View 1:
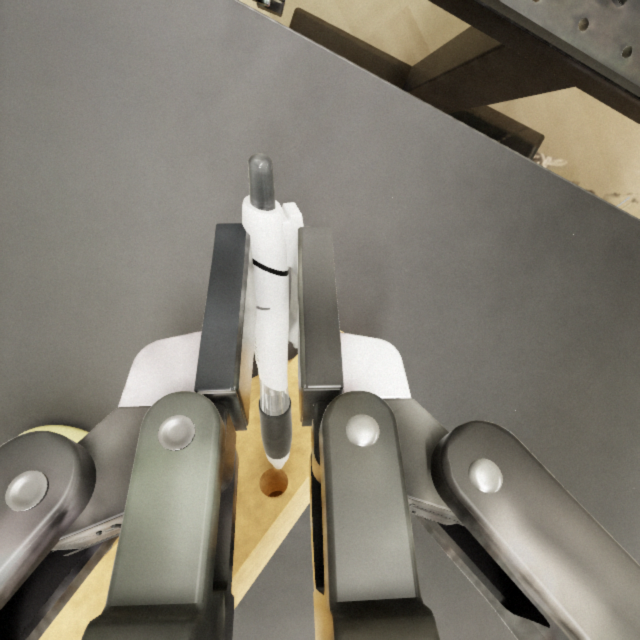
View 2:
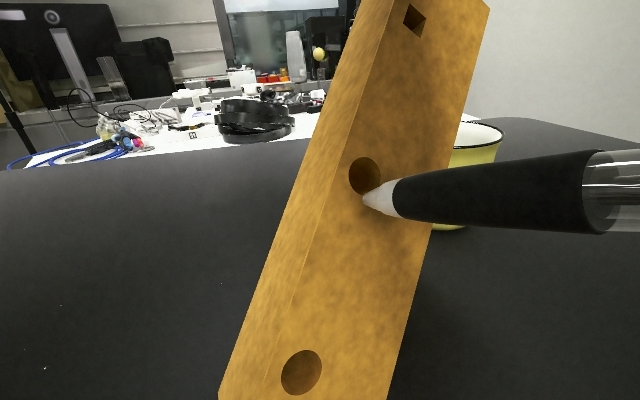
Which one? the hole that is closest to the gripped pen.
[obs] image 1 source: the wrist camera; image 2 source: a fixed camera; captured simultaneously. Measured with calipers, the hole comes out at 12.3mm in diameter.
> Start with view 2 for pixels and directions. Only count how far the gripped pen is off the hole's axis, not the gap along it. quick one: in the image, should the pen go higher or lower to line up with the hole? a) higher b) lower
a
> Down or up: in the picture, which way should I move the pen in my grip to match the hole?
up
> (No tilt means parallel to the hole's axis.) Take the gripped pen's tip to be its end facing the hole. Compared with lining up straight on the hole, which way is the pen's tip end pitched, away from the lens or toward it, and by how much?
Away from the lens, 2°
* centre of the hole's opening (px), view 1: [273, 482]
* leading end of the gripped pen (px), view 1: [278, 465]
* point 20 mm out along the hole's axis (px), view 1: [270, 462]
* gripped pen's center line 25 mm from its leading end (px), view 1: [277, 439]
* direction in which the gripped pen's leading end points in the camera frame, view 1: [-0.05, 0.67, 0.74]
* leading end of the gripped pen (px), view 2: [367, 199]
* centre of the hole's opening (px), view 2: [365, 176]
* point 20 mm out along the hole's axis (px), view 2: [411, 168]
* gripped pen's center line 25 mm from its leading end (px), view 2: [429, 197]
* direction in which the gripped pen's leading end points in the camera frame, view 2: [-0.39, 0.02, 0.92]
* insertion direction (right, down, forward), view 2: [-0.42, 0.01, 0.91]
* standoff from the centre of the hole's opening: 0.8 mm
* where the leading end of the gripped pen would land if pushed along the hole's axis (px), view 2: [365, 199]
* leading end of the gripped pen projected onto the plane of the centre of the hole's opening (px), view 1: [278, 465]
